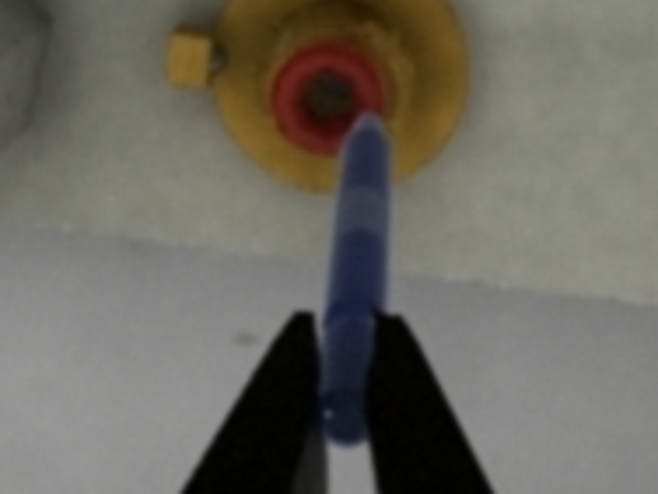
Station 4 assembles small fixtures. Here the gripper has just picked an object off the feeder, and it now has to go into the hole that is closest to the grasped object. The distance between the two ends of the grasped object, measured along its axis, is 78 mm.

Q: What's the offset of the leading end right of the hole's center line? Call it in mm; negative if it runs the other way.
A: +7.1
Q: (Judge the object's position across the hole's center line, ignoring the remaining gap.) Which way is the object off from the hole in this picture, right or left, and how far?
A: Right, 7.1 mm
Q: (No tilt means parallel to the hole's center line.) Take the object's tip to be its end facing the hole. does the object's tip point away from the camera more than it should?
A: no
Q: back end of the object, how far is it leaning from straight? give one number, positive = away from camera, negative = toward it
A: +7°
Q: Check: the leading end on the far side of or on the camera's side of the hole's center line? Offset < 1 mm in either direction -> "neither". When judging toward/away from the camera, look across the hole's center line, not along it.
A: neither
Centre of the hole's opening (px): x=326, y=103
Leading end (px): x=369, y=121
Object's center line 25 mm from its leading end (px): x=363, y=196
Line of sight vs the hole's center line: 17°
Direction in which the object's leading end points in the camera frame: [-0.01, -0.44, 0.90]
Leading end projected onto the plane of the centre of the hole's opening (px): x=369, y=119
